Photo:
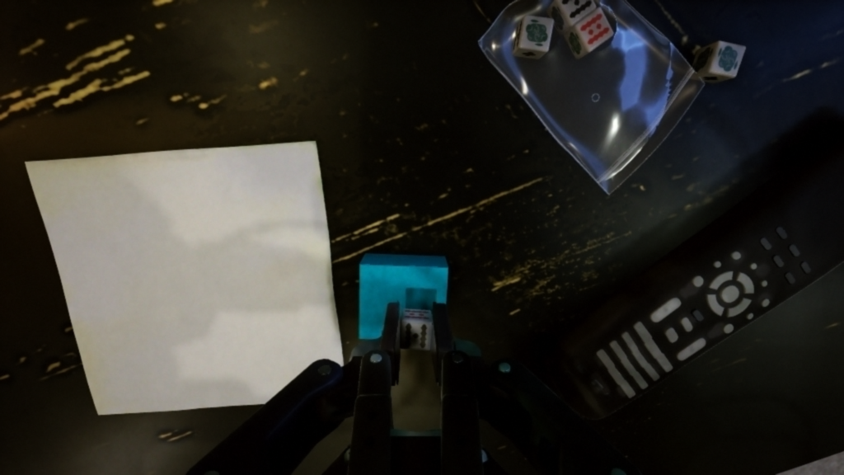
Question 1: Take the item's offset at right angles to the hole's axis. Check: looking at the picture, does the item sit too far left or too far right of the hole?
Too far left
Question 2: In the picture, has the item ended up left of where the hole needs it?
Yes
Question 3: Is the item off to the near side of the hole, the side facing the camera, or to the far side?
far
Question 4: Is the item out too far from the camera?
Yes
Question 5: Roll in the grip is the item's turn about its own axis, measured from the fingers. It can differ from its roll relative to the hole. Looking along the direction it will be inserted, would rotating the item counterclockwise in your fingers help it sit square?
Yes
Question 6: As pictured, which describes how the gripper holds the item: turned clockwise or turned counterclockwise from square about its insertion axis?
It's held turned clockwise from square.
